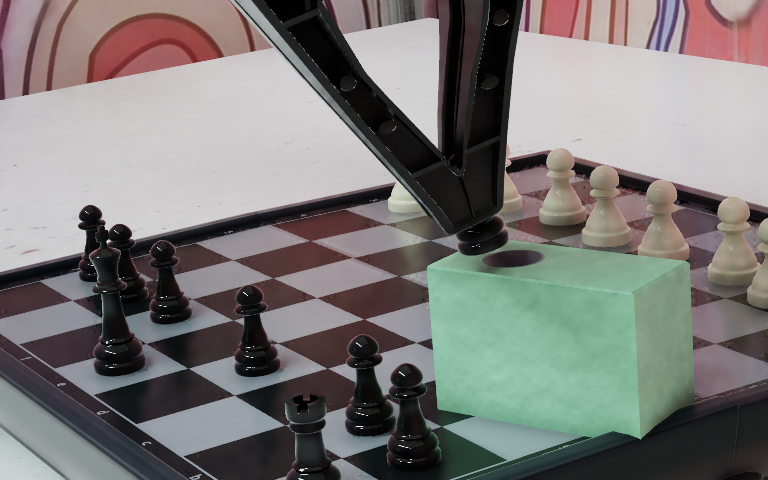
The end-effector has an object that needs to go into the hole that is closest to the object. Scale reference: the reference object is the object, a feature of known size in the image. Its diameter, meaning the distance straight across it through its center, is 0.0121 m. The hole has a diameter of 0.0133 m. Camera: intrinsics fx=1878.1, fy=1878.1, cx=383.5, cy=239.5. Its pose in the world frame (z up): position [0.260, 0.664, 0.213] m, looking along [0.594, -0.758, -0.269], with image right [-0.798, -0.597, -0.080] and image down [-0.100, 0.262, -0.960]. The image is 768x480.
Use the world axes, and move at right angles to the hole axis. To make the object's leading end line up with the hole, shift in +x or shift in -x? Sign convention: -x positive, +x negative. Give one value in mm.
2

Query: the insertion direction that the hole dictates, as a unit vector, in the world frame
[0.00, 0.00, -1.00]

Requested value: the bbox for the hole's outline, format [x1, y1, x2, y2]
[485, 250, 541, 266]

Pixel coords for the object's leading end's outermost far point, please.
(483, 236)

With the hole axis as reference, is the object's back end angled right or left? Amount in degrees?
Left, 12 degrees

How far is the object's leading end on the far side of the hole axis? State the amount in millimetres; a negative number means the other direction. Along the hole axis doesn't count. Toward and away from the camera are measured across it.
-7

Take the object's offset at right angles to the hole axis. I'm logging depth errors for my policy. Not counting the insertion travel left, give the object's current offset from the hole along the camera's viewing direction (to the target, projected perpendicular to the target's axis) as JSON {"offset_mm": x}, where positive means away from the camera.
{"offset_mm": -7}

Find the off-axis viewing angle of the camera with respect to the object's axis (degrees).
70 degrees

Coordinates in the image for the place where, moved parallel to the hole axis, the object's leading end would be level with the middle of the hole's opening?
(486, 268)

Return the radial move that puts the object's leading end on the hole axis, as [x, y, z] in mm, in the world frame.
[-1.6, -9.1, 0.0]

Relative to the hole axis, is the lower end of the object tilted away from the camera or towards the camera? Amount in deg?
Away, 4 degrees

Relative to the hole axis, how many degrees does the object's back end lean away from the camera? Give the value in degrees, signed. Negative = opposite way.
-4

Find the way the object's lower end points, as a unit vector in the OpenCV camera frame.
[0.28, 0.90, 0.32]

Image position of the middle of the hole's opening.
(513, 258)

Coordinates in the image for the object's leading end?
(484, 245)
